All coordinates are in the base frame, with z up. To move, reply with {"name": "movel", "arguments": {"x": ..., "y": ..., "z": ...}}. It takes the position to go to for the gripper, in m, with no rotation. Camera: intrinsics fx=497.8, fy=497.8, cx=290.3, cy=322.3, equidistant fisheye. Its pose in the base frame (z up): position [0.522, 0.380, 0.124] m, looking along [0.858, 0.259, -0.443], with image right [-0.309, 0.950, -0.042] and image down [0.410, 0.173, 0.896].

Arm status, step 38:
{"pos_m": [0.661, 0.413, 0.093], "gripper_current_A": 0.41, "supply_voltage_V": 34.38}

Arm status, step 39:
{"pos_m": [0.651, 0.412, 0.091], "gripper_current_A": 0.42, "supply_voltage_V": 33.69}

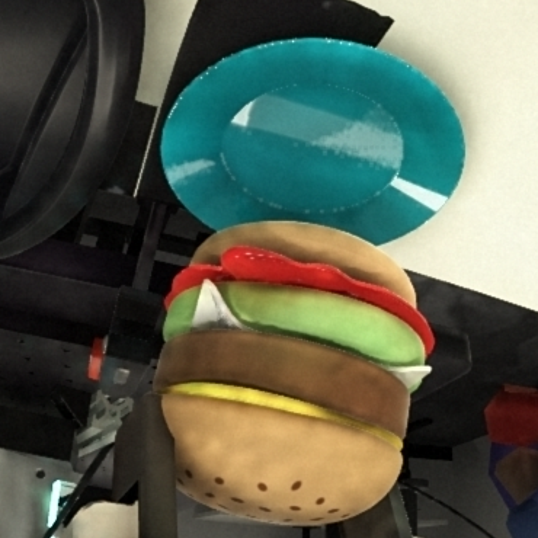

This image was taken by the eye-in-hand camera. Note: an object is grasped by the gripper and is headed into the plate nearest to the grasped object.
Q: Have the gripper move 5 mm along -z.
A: {"name": "movel", "arguments": {"x": 0.651, "y": 0.412, "z": 0.086}}
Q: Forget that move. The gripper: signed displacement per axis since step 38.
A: [-0.010, -0.001, -0.002]
